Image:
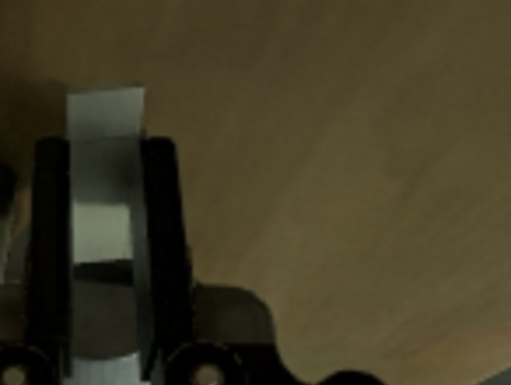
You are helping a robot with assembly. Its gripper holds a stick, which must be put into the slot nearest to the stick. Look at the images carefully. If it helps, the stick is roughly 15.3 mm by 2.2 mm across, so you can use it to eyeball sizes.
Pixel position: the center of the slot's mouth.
(97, 274)

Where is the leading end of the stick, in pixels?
(96, 258)

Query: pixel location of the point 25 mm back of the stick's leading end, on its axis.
(100, 195)

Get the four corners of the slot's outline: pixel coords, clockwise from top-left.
(59, 261), (137, 269), (136, 286), (57, 278)

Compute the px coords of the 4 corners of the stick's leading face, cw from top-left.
(61, 257), (131, 250), (132, 258), (62, 266)

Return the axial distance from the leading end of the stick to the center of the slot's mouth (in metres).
0.0037

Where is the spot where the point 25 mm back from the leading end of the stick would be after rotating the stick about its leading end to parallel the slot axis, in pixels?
(98, 192)

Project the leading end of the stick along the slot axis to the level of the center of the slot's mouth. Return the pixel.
(96, 266)

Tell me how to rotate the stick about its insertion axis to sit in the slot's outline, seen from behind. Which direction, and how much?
Clockwise, 14 degrees

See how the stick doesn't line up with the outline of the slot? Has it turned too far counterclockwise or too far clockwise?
counterclockwise

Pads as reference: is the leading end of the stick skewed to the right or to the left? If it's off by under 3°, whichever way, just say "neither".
neither

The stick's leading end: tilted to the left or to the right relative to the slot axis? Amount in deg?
1° left

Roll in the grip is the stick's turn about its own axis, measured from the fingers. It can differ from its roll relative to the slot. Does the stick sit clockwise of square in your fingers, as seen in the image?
No

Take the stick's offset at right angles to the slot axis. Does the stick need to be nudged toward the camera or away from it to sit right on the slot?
Toward it

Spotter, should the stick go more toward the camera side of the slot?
Yes

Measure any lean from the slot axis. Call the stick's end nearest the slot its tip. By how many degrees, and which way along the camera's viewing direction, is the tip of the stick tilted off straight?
2° away from the camera

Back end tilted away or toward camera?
toward
